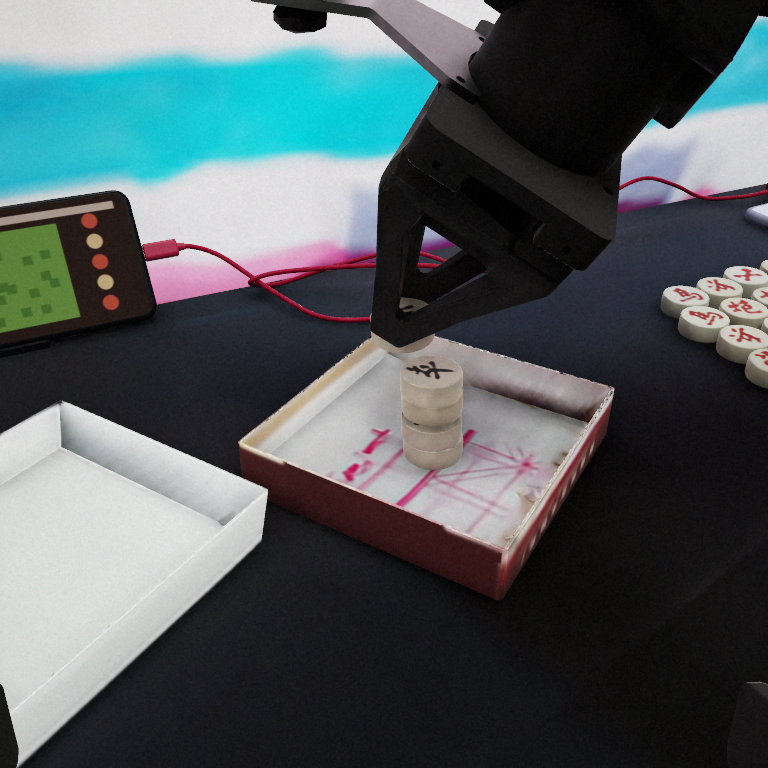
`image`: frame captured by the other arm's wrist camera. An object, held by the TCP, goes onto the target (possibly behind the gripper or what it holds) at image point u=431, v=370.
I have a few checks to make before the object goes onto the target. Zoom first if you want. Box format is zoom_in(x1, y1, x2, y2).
zoom_in(320, 260, 500, 440)
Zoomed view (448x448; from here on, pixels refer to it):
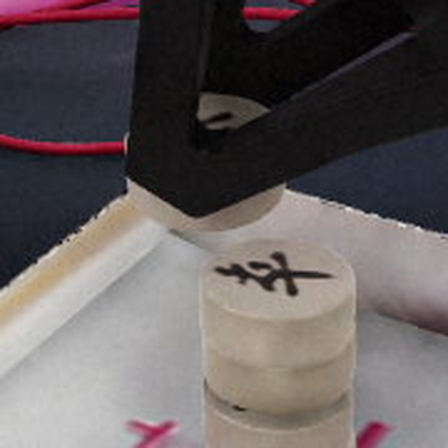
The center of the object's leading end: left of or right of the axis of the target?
left
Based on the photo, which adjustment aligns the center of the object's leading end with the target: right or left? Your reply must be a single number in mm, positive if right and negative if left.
12
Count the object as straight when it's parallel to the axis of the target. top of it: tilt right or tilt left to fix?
right
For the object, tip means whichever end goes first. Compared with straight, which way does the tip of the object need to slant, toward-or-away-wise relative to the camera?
Toward the camera
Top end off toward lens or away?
toward
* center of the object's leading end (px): (206, 187)
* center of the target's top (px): (277, 274)
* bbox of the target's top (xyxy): [200, 234, 355, 317]
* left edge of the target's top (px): (199, 273)
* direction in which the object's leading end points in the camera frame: [0.04, 0.77, 0.63]
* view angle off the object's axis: 54°
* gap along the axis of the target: 15 mm
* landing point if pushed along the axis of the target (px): (206, 264)
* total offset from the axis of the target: 13 mm
